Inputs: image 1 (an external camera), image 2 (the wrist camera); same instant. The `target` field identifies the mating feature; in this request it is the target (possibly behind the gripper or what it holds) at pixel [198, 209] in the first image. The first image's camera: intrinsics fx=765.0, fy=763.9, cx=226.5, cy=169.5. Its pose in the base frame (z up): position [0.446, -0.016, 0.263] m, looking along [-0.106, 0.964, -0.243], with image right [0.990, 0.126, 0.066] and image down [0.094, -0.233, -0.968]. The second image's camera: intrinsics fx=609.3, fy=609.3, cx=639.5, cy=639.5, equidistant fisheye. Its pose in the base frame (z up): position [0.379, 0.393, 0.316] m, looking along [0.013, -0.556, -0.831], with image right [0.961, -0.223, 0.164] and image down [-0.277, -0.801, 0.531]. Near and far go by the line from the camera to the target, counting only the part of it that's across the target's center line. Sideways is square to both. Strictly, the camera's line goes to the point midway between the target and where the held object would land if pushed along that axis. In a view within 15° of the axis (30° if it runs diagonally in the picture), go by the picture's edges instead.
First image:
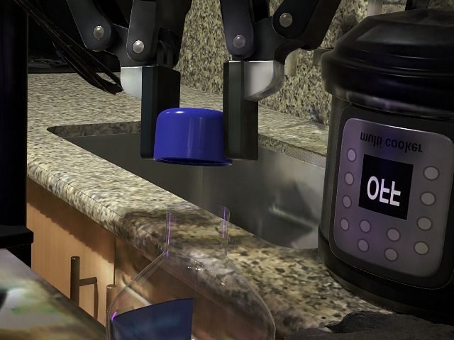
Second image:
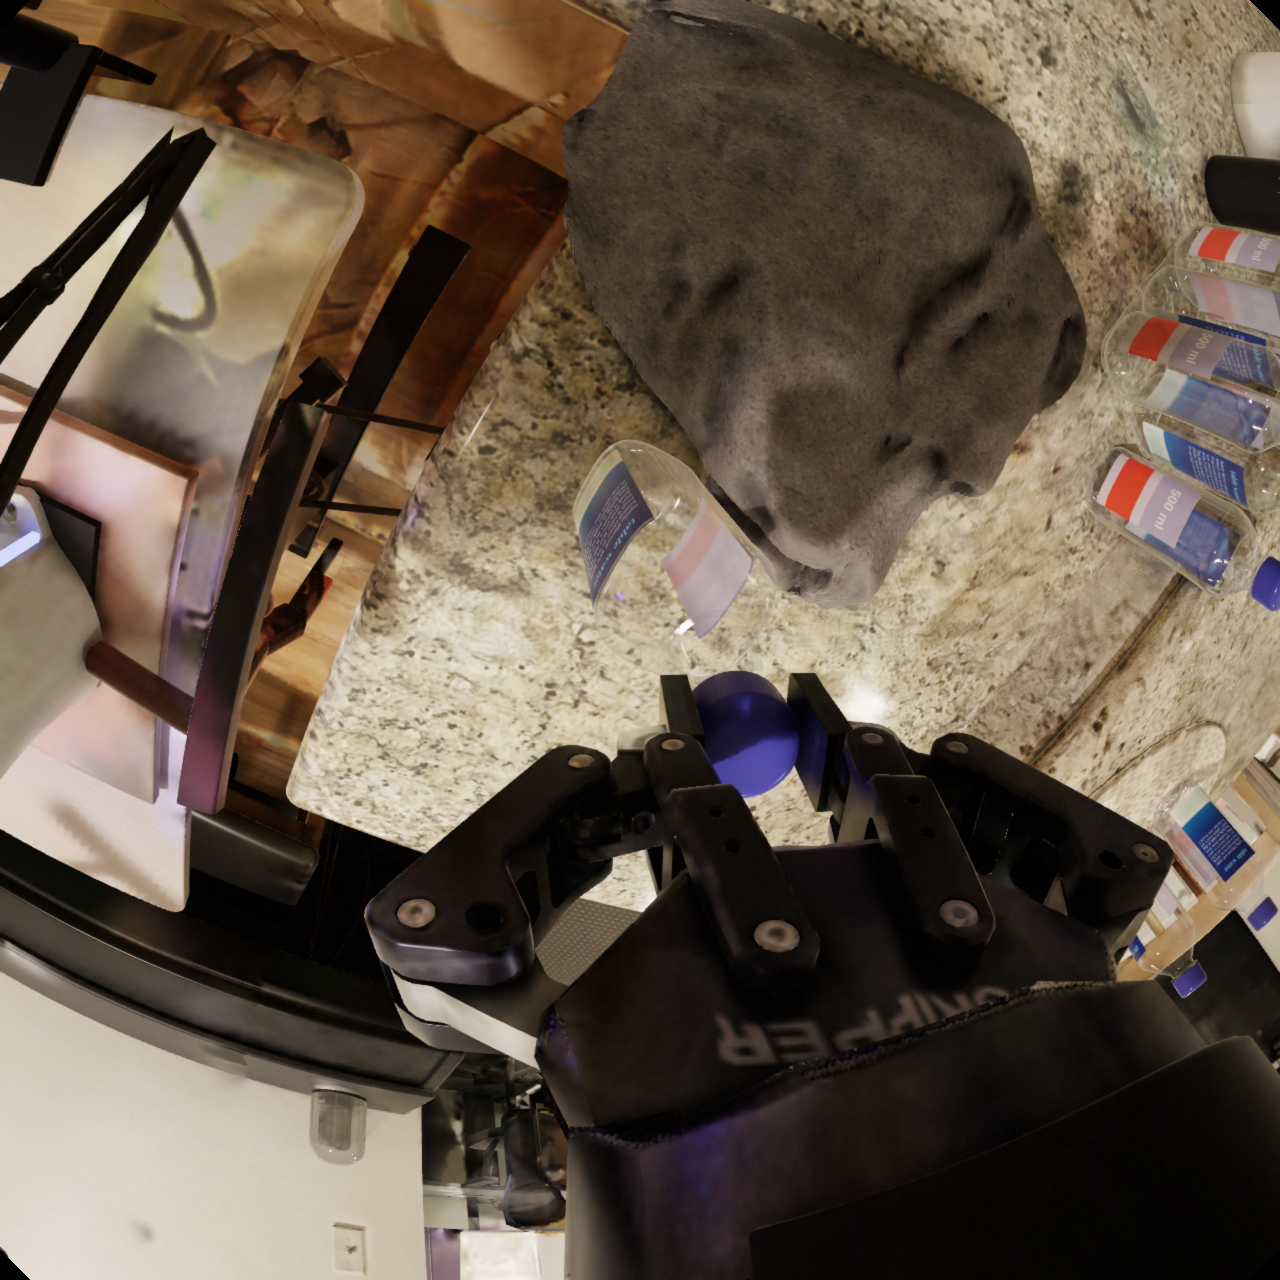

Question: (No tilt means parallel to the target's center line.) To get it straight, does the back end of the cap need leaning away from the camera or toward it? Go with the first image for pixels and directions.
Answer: Toward the camera
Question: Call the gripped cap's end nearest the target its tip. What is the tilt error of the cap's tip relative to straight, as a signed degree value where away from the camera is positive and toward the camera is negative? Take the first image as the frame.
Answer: -18°
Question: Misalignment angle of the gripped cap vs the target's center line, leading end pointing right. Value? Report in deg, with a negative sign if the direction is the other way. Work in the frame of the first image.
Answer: 0
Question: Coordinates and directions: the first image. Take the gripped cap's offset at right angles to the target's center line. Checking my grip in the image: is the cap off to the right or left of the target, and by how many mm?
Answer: Left, 3.1 mm
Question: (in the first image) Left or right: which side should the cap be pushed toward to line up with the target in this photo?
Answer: right
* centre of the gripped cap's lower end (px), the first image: (193, 162)
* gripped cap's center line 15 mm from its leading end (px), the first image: (195, 125)
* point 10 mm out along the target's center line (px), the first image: (199, 185)
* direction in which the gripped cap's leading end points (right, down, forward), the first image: [-0.05, 1.00, -0.07]
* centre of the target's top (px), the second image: (724, 678)
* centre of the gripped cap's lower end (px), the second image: (733, 722)
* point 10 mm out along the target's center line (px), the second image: (734, 698)
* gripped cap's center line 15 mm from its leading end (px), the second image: (743, 744)
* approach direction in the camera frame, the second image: [-0.16, -0.53, 0.83]
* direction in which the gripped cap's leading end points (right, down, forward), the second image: [-0.04, -0.27, 0.96]
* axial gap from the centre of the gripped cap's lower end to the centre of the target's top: 19.2 mm
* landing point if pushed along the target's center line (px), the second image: (715, 682)
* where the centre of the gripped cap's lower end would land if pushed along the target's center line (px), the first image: (190, 209)
